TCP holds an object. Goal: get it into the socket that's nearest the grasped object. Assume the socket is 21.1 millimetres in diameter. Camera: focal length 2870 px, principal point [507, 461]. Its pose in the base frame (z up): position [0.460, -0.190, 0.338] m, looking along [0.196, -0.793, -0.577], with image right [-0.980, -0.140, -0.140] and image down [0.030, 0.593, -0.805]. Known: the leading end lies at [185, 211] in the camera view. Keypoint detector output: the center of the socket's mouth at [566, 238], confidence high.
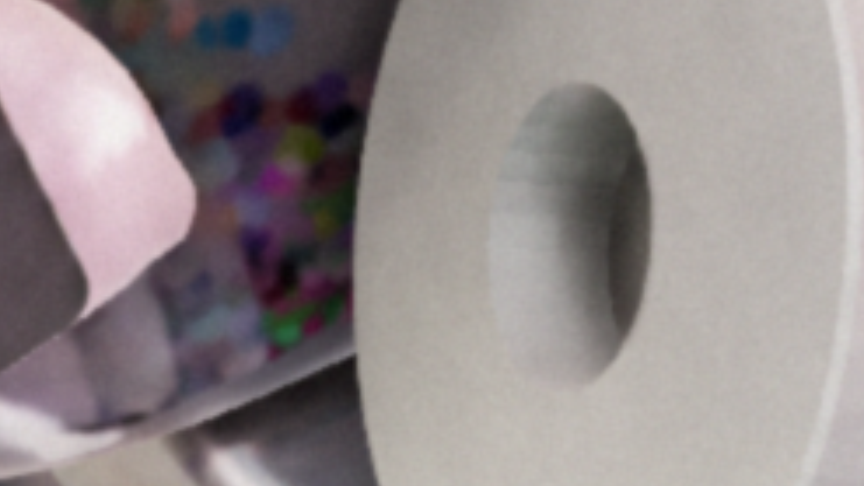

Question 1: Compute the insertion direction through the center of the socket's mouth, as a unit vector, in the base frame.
[-0.75, -0.51, -0.43]
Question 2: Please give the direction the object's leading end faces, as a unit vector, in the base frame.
[-0.69, -0.48, -0.54]
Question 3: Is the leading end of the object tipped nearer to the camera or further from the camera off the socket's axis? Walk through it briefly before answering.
If it were straight, the object would be seen about 66° from end-on
It's seen about 63° from end-on
Its rear end leans 66 - 63 = 3° nearer to the camera, so its leading end points further from the camera
So: further
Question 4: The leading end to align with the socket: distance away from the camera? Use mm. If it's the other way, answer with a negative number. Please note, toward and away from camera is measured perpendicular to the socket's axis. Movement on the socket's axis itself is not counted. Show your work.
Leading end at [185, 211], socket at [566, 238]
Gap along the axis ≈ 27.8 mm
Pushed straight in, it lands at [563, 238]
Its miss has a component of 2.9 px further from the camera
Scale that way ≈ 7.68 px/mm
Offset = 2.9 / 7.68 = 0.4 mm
So: -0.4
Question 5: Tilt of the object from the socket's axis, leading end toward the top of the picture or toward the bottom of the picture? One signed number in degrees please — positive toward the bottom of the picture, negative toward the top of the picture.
7
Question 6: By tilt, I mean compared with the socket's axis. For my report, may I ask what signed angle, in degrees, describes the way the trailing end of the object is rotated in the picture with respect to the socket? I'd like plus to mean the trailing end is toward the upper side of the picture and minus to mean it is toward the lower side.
+7°
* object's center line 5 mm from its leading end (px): [114, 196]
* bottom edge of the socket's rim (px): [554, 394]
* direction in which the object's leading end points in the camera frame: [0.82, 0.13, 0.56]
